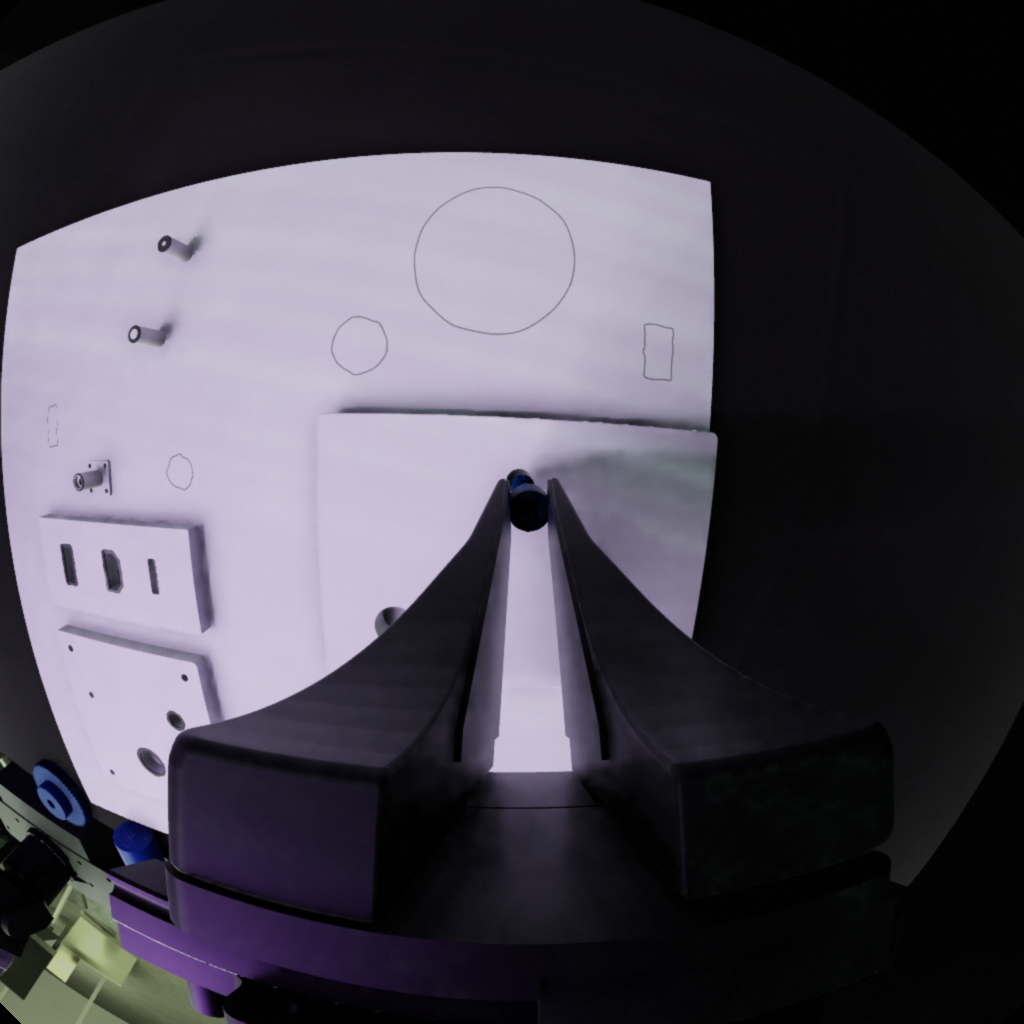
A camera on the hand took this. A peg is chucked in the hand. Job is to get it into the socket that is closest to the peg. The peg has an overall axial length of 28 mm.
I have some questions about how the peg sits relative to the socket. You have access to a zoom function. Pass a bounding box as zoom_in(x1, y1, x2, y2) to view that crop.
zoom_in(480, 420, 580, 520)
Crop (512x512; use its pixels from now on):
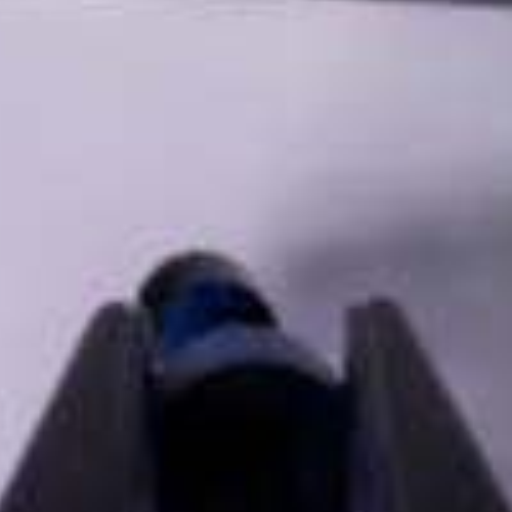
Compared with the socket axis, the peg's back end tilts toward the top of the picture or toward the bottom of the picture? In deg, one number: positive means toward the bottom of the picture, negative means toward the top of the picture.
8
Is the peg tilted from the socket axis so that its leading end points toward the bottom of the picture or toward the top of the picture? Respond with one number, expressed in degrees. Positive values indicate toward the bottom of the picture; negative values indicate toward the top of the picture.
-8
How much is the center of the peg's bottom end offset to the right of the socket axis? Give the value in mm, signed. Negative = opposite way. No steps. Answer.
1
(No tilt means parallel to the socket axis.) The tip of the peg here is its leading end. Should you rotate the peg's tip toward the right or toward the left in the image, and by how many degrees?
Toward the right, 2°
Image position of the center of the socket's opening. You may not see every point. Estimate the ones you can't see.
(200, 314)
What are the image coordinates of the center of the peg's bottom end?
(217, 335)
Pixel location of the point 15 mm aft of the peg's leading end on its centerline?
(235, 401)
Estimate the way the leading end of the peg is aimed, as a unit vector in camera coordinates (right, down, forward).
[-0.05, -0.31, 0.95]
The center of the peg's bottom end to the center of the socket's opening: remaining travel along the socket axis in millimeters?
Hard to tell from nearly end-on: probably 1 to 20 mm. A side view would settle it.
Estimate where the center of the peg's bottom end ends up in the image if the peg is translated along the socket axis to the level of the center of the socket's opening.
(210, 316)
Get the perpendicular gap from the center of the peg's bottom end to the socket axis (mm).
1
